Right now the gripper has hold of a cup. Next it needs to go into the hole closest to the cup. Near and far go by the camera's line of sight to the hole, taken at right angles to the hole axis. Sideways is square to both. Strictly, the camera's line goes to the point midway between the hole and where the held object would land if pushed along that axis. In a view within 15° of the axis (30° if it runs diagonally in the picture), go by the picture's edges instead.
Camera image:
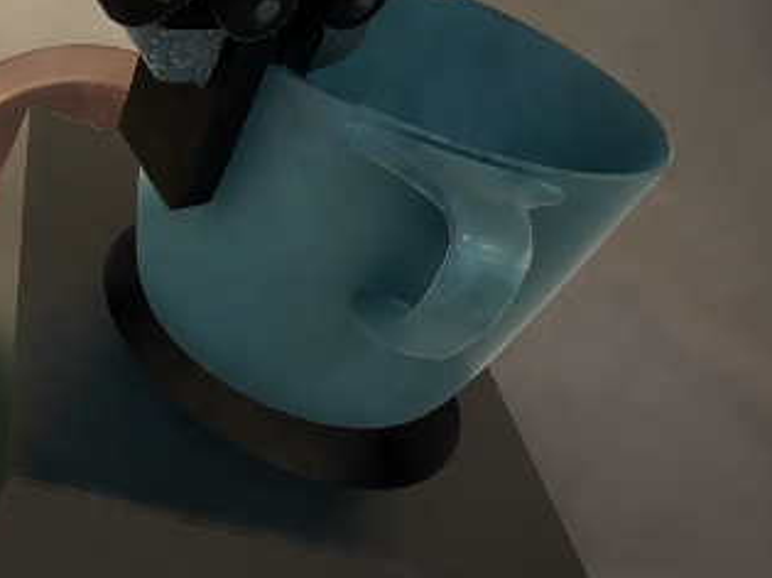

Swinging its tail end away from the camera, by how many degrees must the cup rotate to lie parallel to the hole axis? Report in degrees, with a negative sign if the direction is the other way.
-1
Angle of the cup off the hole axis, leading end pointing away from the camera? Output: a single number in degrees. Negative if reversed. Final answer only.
-1
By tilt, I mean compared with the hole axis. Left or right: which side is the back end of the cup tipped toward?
Left
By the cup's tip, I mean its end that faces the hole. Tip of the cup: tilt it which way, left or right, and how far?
5° to the left
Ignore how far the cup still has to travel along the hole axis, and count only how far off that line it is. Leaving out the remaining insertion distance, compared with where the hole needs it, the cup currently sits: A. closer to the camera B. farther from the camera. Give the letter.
A
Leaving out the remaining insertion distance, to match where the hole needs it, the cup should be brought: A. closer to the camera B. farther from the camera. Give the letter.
B
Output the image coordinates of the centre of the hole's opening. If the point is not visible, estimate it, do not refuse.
(284, 334)
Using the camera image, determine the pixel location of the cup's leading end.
(290, 321)
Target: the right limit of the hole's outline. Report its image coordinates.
(459, 439)
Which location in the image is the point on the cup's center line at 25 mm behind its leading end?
(335, 219)
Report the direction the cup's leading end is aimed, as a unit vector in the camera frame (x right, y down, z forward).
[-0.33, 0.87, 0.37]
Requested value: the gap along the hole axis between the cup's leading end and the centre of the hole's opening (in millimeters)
6.2
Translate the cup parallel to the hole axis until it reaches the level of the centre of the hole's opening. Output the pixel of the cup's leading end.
(276, 344)
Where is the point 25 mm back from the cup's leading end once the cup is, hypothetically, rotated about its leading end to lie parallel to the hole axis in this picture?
(345, 225)
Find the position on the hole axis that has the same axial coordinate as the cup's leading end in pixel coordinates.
(297, 312)
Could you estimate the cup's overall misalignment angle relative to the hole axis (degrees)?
5
